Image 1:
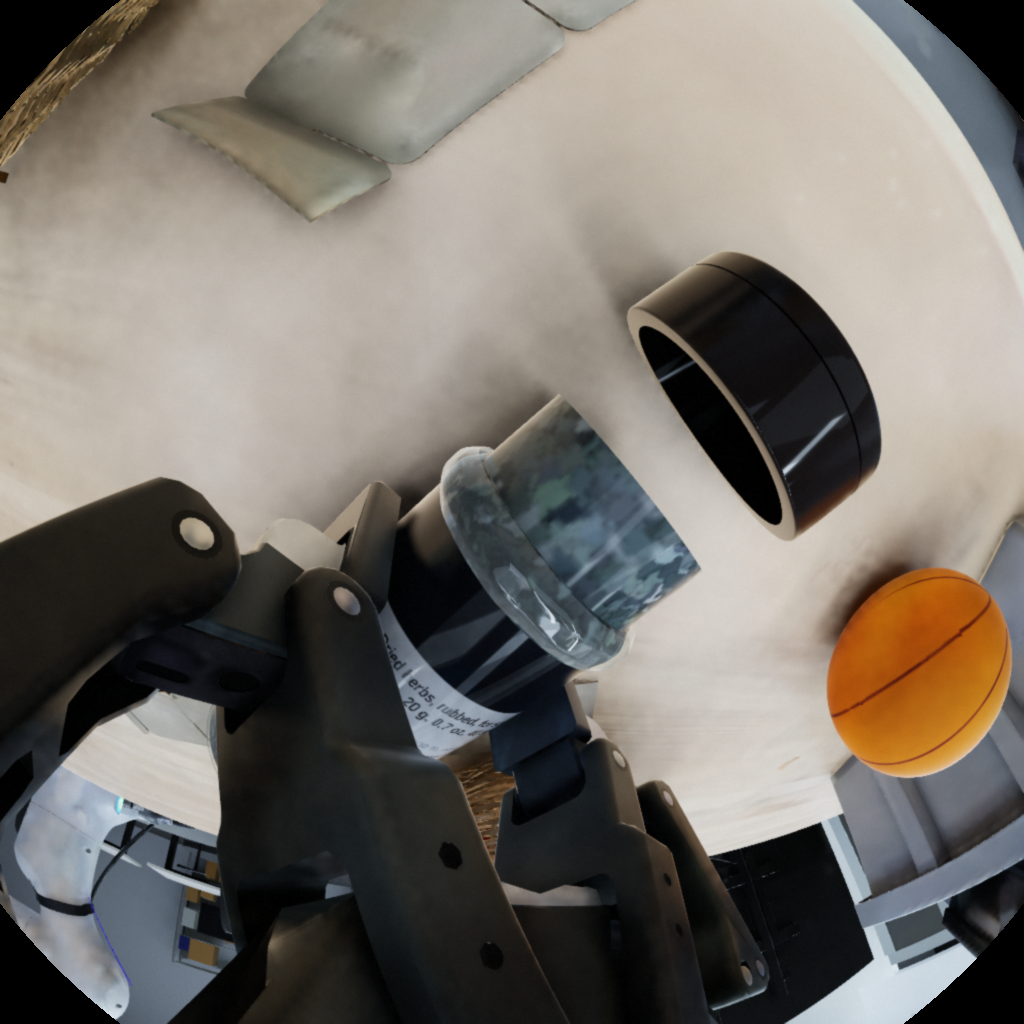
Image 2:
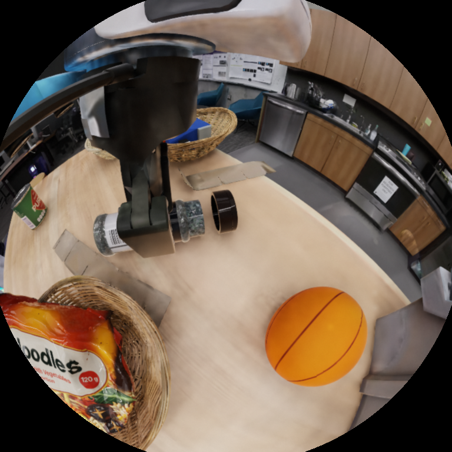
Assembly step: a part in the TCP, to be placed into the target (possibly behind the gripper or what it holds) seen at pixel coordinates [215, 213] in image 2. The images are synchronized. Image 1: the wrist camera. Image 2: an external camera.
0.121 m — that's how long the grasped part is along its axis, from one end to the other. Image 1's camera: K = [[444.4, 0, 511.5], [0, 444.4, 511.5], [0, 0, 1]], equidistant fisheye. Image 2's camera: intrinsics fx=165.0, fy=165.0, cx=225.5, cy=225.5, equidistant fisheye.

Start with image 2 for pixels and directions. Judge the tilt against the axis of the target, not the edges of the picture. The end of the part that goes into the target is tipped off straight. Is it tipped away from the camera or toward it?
away
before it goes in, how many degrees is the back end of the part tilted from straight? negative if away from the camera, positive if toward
+5°
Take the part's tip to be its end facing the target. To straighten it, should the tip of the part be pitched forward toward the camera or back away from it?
The tip should be pitched forward toward the camera.
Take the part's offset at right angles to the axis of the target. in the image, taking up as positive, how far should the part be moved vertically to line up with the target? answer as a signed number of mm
+1.8 mm
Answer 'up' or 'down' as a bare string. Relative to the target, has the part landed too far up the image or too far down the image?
down
